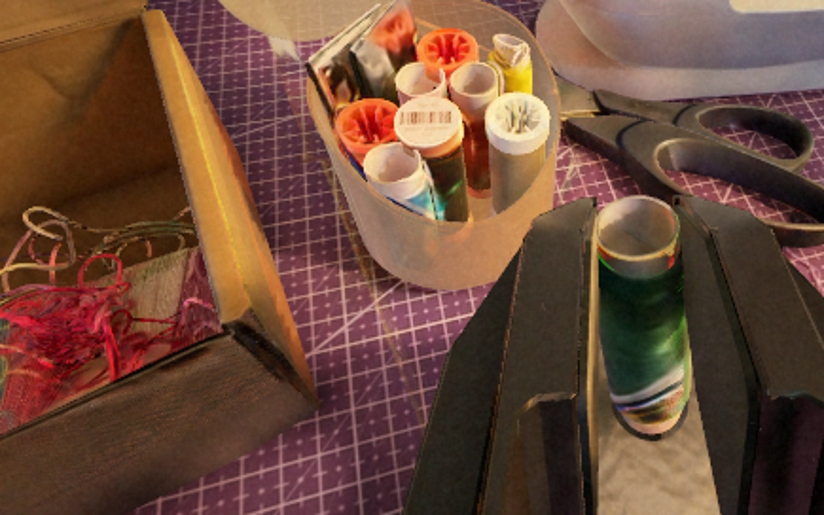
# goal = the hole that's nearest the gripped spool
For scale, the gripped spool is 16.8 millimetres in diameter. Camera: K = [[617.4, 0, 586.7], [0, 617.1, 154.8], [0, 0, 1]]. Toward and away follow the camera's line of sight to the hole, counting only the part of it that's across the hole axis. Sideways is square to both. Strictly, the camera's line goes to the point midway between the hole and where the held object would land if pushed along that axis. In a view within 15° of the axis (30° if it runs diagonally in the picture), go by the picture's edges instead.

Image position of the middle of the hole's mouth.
[649, 398]
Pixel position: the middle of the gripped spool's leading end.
[650, 403]
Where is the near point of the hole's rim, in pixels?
[628, 433]
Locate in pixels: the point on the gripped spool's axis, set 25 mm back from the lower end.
[645, 337]
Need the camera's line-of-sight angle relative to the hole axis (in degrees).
19
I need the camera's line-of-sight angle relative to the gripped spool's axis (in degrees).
27
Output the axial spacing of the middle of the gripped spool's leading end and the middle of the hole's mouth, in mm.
10.4
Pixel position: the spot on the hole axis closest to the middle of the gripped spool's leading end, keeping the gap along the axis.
[657, 384]
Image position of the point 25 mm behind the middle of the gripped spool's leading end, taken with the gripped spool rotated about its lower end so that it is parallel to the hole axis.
[674, 364]
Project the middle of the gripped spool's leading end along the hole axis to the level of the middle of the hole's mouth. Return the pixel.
[642, 416]
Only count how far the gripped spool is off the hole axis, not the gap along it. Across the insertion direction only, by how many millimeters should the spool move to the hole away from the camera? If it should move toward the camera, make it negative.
+4.3 mm
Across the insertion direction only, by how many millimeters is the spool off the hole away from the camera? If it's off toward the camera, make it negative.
-4.3 mm
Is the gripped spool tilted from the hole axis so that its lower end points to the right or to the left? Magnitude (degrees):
16 deg right
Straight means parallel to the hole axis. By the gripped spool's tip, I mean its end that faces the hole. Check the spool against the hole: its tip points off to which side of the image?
Right
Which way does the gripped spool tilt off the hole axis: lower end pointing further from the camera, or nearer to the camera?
nearer
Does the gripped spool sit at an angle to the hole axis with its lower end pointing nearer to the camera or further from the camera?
nearer
